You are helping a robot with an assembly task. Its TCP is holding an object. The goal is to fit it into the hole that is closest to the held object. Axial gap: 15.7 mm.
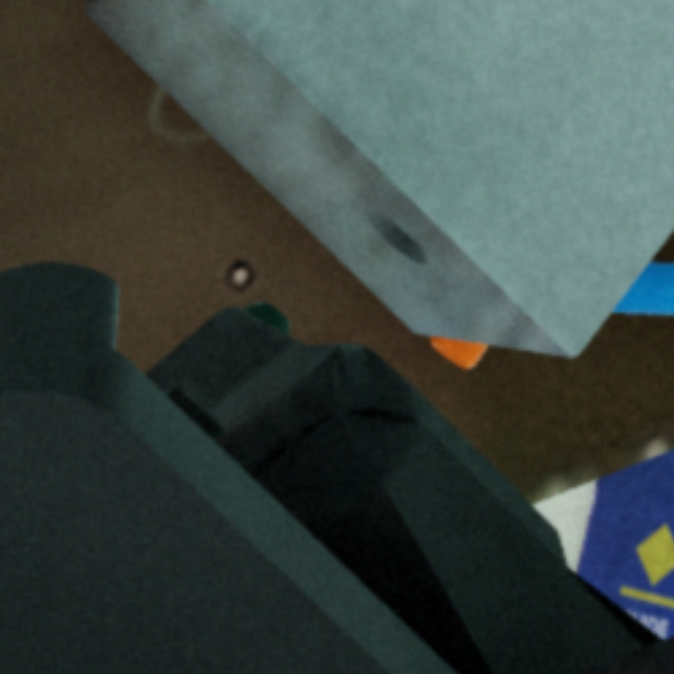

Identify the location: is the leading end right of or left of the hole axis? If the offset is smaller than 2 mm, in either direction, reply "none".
left

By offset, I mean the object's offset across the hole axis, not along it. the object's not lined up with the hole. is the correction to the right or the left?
to the right

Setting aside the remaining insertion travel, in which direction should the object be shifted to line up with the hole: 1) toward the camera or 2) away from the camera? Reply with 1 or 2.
2

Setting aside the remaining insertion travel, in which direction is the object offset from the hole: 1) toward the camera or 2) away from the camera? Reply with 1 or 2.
1

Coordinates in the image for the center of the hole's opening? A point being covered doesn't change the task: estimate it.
(397, 238)

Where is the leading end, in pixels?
(276, 312)

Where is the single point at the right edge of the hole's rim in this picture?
(427, 263)

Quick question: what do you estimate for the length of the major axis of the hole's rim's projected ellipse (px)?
79

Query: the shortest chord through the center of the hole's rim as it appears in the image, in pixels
19

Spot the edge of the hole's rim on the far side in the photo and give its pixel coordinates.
(391, 244)

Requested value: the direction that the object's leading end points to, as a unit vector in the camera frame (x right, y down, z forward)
[0.61, -0.69, 0.38]

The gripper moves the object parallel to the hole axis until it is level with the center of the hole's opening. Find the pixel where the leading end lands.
(369, 201)

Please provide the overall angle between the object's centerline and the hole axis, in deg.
3.5
